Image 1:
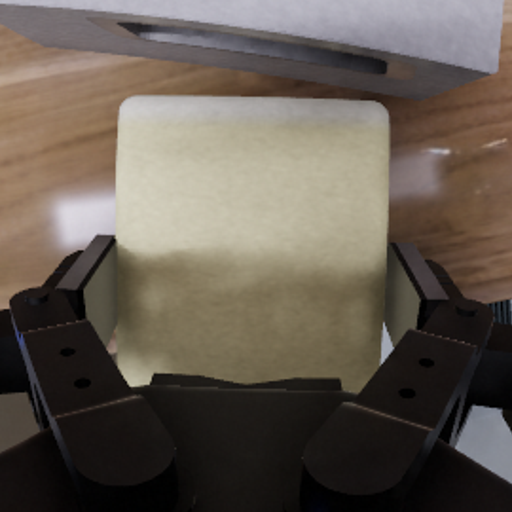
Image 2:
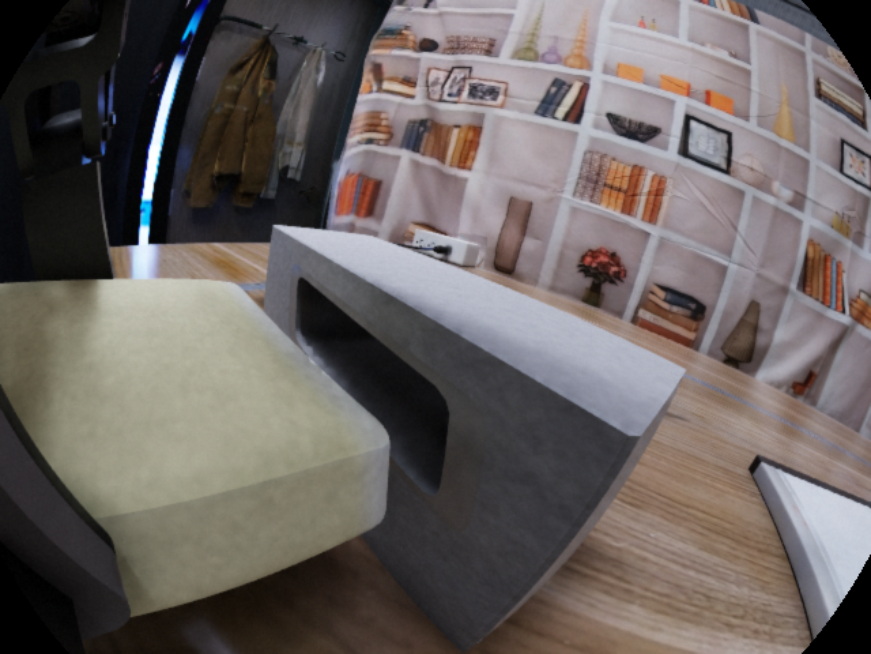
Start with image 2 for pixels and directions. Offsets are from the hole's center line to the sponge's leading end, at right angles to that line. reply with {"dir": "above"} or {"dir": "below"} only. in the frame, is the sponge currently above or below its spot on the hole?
{"dir": "below"}
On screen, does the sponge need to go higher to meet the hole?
Yes
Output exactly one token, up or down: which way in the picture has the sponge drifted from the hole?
down
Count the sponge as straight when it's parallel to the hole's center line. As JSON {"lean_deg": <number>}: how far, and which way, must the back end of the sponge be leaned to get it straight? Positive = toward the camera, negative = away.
{"lean_deg": -8}
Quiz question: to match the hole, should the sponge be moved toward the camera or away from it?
Away from it
